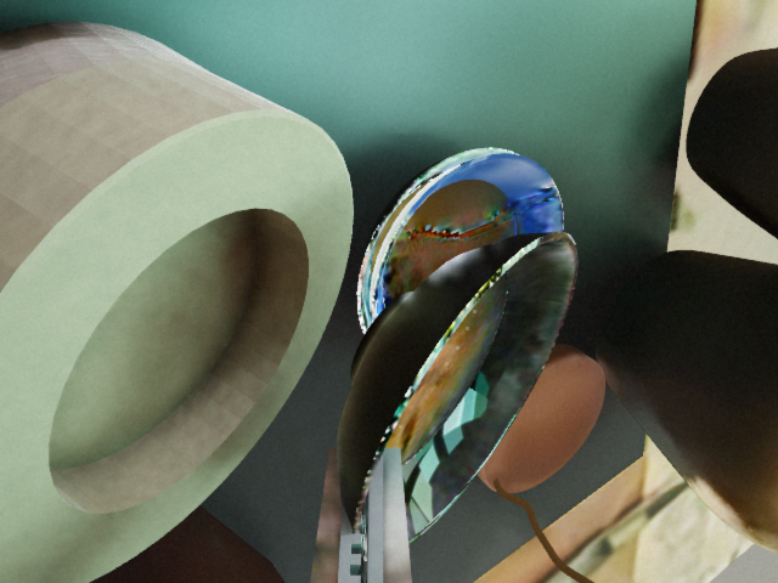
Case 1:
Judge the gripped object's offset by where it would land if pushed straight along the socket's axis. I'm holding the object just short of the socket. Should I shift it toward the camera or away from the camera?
I should shift it toward the camera.
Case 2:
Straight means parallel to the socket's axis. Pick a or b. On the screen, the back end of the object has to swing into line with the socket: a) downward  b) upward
b
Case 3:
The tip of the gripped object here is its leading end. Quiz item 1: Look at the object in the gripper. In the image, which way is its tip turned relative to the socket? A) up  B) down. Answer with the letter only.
A
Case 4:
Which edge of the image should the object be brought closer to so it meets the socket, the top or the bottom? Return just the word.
bottom
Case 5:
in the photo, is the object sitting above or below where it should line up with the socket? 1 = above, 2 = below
1
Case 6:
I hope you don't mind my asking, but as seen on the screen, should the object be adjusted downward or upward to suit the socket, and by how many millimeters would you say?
Downward, 26.1 mm
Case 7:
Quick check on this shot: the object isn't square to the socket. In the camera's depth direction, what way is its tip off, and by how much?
Away from the camera, 8.3°
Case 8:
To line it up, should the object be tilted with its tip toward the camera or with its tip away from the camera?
Tilt it 8.3° with its tip toward the camera.
